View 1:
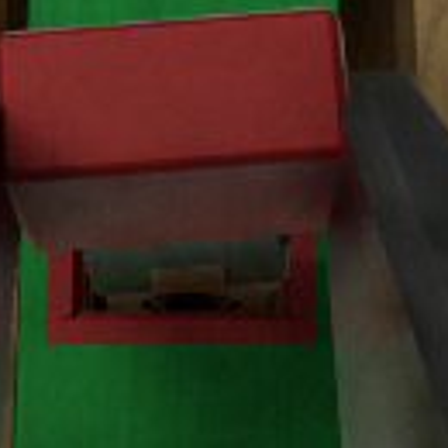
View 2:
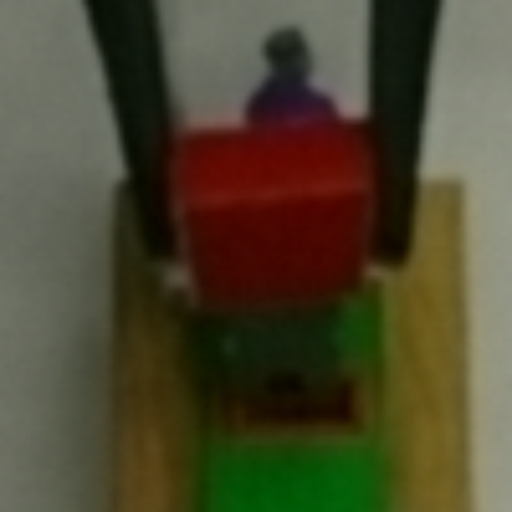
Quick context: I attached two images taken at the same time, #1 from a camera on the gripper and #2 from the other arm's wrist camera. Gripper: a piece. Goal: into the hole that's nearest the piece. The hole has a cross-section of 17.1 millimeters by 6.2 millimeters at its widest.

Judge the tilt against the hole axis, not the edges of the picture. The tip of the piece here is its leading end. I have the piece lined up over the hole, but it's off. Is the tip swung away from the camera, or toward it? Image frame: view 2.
Toward the camera.
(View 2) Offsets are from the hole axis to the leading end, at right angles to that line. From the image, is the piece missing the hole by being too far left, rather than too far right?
Yes
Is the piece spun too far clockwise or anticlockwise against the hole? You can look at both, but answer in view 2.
anticlockwise
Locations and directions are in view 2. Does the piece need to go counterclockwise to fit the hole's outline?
No
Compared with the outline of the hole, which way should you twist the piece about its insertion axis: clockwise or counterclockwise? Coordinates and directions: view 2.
Twist it clockwise.
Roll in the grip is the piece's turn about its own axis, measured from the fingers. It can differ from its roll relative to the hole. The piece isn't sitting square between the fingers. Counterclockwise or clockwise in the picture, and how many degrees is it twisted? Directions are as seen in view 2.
Counterclockwise, 5.2°
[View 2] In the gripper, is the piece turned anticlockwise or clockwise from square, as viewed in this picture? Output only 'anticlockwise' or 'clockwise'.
anticlockwise
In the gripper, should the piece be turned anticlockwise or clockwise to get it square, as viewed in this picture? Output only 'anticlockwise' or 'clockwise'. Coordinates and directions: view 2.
clockwise
